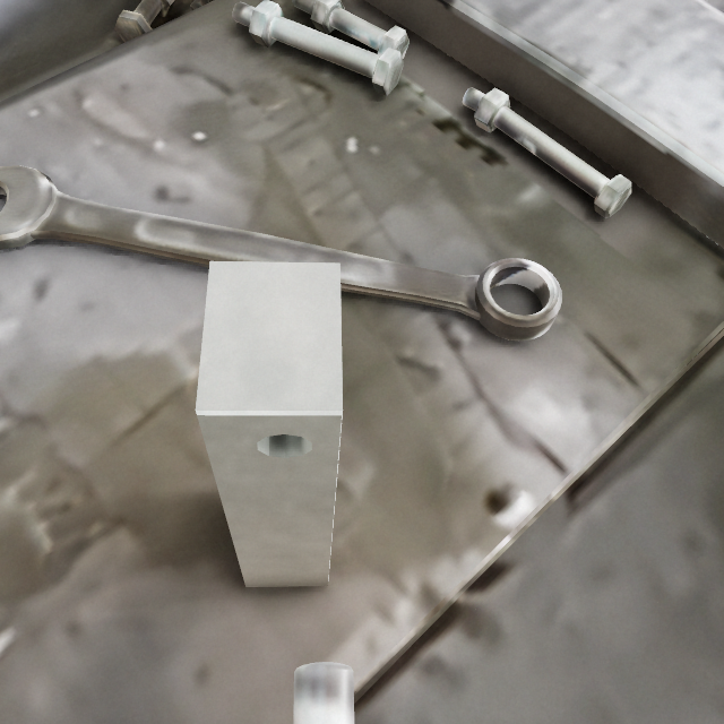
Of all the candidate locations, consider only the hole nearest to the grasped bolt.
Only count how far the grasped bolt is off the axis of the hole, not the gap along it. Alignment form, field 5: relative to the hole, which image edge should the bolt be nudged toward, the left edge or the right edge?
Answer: Left edge
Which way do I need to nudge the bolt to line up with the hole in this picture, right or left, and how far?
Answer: Left, 5 mm
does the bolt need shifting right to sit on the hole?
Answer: no
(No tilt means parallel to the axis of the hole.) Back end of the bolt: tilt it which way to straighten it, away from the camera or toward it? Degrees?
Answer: Toward the camera, 4.7°
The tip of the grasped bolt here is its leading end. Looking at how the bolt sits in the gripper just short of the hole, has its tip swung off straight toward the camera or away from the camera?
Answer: Its tip has swung 4.7° toward the camera.
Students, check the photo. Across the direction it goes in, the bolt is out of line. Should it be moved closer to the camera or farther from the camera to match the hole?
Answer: Farther
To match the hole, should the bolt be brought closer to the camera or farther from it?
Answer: Farther
